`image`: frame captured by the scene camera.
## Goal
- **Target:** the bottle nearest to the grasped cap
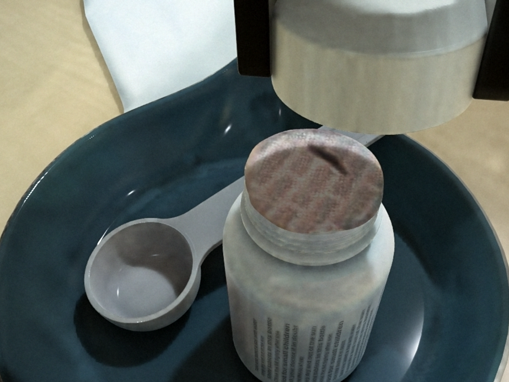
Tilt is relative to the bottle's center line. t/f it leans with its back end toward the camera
false
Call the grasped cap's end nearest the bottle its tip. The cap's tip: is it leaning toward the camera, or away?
toward
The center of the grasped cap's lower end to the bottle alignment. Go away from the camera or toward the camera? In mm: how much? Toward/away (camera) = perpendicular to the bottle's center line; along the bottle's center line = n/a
toward, 4.7 mm
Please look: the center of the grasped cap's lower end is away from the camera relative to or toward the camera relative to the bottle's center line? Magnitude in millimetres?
away, 4.7 mm
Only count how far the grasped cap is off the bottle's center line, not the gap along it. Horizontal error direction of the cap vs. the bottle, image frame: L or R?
R
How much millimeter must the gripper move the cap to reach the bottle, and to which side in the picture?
10.6 mm to the left
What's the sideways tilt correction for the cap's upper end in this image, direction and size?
Right, 2°
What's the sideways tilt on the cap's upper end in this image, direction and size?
Left, 2°
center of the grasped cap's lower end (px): x=371, y=78
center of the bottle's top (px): x=312, y=177
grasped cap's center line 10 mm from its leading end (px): x=376, y=35
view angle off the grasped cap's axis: 61°
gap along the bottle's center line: 29.5 mm
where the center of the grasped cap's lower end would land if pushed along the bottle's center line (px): x=354, y=168
